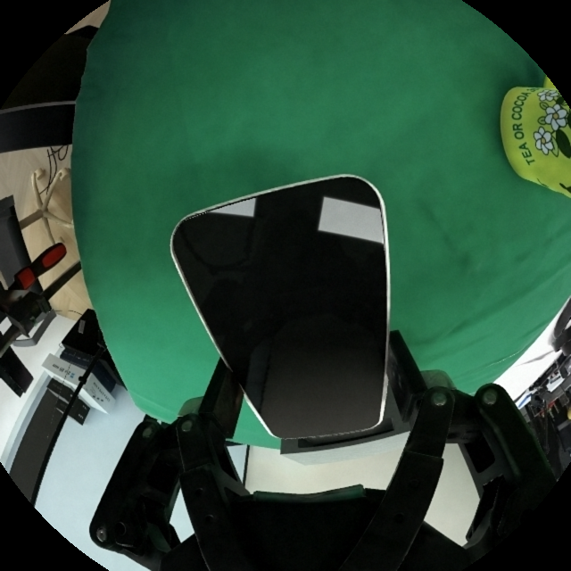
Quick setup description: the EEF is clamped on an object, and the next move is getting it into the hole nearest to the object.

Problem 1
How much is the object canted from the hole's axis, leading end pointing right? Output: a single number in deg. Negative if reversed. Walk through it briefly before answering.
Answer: Leading end at (326, 430)
50 mm back along its center line: (316, 391)
If it were straight, that would be at (298, 403)
The difference has a component of 18.0 px right
At about 1.84 px/mm, that's 18.0 / 1.84 = 9.8 mm
Its tail end leans asin(9.8 / 50) = 11° that way, so its leading end points left
Answer: -11
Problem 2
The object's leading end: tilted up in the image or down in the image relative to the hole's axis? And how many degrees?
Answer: down, 6°
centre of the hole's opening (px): (344, 434)
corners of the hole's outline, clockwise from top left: (298, 434), (392, 415), (395, 430), (297, 448)
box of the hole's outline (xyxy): [297, 415, 395, 448]
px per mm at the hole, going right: 1.3
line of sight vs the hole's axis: 20°
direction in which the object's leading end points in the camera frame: [0.23, 0.86, 0.45]
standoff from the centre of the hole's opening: 21.8 mm
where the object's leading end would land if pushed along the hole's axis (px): (334, 438)
